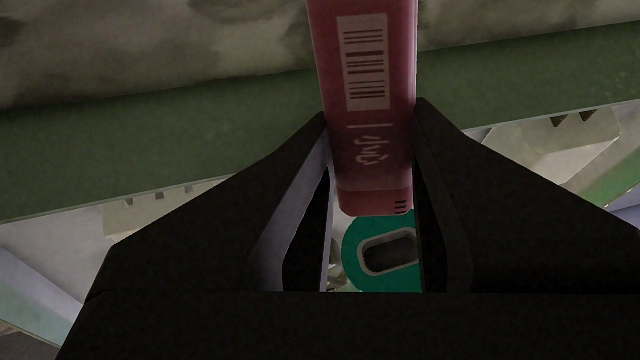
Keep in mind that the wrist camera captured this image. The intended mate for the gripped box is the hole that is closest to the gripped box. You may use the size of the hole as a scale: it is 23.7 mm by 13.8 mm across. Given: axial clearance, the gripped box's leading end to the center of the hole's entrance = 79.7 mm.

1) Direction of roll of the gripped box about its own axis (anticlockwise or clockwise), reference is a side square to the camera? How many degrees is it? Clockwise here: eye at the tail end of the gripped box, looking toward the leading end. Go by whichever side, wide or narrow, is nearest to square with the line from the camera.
clockwise, 2°
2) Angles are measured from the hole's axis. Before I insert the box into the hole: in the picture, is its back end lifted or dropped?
Lifted
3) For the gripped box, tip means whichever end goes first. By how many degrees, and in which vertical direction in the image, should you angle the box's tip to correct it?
16° up
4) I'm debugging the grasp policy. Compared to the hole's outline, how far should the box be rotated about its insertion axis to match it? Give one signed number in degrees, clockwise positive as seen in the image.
-16°
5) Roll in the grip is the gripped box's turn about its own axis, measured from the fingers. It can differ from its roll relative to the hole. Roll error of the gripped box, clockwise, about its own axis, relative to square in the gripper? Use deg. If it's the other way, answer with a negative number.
-2
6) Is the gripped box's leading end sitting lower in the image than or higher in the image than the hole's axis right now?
lower
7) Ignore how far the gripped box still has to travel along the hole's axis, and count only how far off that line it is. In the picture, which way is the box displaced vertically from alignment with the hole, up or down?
Down
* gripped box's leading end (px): [376, 204]
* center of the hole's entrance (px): [390, 251]
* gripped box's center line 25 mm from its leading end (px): [372, 147]
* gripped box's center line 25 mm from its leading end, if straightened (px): [372, 171]
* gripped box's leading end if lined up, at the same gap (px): [387, 183]
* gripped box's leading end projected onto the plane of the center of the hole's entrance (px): [383, 265]
